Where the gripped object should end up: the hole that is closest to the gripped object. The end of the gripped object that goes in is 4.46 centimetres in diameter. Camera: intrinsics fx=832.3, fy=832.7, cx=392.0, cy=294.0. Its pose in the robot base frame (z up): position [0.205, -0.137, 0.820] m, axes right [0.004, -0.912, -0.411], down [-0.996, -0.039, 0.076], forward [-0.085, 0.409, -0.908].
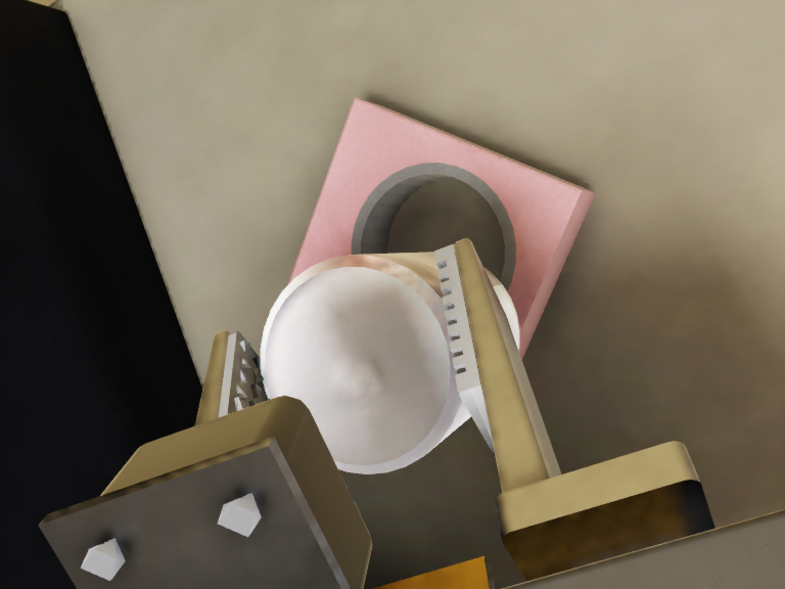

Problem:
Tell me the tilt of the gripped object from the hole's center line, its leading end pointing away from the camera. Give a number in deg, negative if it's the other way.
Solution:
+5
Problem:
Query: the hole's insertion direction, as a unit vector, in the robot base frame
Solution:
[0.00, 0.00, -1.00]
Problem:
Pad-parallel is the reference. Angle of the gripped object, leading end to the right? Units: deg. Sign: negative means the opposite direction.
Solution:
+7
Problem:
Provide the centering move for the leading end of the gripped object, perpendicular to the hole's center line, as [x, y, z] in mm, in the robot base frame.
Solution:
[21.1, 12.4, 0.0]
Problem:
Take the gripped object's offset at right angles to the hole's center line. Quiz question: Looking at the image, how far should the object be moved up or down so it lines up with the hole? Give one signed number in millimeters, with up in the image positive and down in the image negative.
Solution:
+23.3 mm
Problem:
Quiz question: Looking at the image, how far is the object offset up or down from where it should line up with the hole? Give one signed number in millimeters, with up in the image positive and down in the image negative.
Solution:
-23.3 mm
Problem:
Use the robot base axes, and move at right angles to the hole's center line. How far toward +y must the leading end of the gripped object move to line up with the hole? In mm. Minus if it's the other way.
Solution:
+12.4
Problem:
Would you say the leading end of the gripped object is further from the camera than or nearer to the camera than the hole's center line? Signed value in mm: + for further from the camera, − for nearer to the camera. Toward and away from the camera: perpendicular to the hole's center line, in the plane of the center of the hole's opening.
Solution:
-7.5
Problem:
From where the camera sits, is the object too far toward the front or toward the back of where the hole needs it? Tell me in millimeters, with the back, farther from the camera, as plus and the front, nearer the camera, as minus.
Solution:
-7.5 mm
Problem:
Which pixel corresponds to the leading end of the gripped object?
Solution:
[439, 334]
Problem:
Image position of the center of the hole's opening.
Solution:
[430, 252]
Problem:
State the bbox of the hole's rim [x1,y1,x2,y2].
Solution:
[360, 174, 504, 329]
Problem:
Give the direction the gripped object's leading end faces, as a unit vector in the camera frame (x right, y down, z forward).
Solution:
[0.34, -0.06, 0.94]
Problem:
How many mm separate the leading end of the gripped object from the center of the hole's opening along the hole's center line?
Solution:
24.0 mm
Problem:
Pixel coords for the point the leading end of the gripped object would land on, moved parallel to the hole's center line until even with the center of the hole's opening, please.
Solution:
[468, 324]
